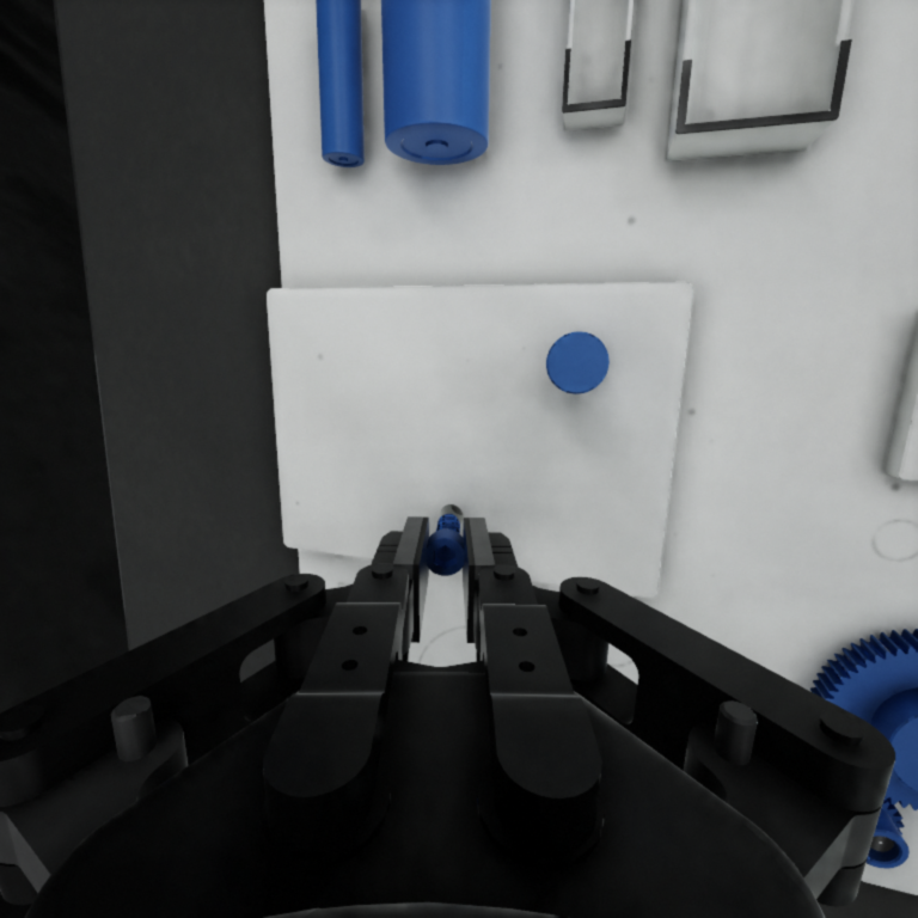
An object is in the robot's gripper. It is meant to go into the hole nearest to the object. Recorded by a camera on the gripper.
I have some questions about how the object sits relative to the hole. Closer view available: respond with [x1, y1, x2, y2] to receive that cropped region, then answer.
[390, 480, 510, 600]
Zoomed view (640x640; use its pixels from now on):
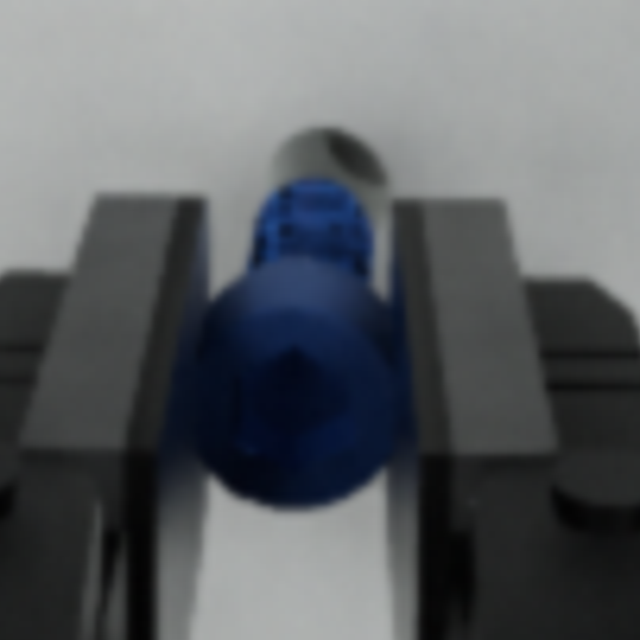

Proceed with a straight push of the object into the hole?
No. Swing the object's back end 14 deg to the left, pivoting on its leading end. Move the object 1.7 mm to the left. Then guide it straight in.

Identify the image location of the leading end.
(314, 234)

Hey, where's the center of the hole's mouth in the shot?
(327, 190)

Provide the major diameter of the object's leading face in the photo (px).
121 px

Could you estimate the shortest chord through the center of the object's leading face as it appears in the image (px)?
113 px

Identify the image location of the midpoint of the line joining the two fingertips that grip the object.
(296, 395)

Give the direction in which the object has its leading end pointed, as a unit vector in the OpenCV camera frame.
[0.02, -0.23, 0.97]

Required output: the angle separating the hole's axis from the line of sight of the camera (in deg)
25 deg

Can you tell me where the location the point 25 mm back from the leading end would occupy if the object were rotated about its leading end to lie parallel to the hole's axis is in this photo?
(192, 379)

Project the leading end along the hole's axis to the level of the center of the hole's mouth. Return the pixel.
(349, 191)
